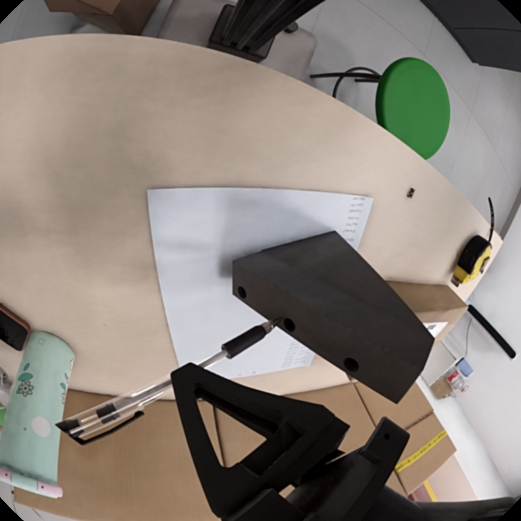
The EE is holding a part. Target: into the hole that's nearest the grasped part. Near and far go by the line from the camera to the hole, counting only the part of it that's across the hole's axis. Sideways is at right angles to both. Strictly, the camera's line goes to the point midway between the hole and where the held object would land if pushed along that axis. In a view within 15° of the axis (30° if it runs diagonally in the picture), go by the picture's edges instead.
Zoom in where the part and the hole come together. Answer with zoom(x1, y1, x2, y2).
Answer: zoom(230, 260, 330, 360)
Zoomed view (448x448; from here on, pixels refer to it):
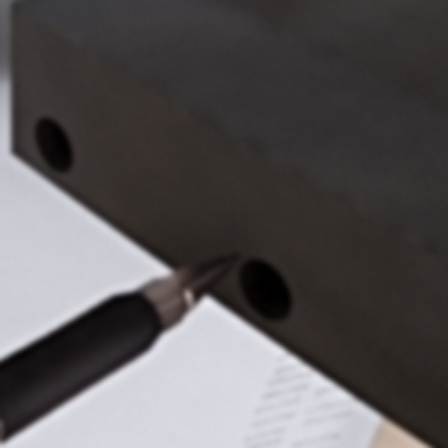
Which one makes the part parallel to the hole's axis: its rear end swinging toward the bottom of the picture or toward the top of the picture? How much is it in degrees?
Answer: Up, 1°
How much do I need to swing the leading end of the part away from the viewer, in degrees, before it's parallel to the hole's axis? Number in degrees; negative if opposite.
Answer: 0
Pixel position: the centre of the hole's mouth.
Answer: (265, 290)
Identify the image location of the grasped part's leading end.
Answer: (238, 255)
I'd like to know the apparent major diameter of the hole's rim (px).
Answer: 71 px
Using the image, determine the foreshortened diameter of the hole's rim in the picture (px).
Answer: 44 px
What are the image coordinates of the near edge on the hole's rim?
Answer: (284, 278)
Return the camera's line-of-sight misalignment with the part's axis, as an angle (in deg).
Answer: 51°
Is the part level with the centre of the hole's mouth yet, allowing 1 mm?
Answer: Yes
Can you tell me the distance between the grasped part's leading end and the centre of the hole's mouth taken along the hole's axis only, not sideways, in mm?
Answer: 0 mm
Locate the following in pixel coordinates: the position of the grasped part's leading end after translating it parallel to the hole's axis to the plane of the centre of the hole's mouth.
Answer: (240, 254)
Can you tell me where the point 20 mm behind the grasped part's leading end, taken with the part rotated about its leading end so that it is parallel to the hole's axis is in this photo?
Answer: (150, 308)
